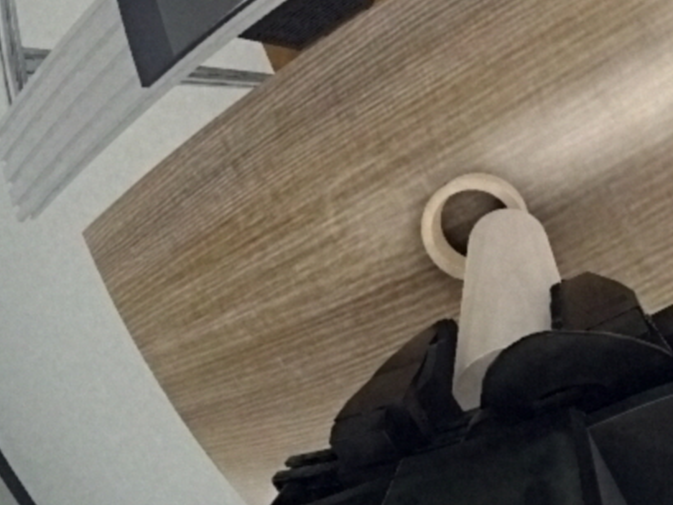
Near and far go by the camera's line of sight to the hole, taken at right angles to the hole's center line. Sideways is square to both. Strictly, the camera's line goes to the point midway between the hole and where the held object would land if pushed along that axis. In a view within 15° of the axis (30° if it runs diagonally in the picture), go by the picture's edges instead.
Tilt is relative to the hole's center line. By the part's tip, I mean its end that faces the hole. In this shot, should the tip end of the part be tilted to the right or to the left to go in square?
It should be tilted to the right.
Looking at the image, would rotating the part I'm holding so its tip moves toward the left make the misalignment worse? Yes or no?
Yes
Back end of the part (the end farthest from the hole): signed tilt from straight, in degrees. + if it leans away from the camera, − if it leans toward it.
1.6°
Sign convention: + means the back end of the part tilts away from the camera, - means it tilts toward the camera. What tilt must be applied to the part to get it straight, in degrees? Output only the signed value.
-1.6
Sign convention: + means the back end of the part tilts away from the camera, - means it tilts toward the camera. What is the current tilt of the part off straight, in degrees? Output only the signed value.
+1.6
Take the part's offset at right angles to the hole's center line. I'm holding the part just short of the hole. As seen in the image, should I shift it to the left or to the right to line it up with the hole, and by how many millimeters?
To the left, 14.0 mm
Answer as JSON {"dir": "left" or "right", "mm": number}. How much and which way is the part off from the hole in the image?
{"dir": "right", "mm": 14.0}
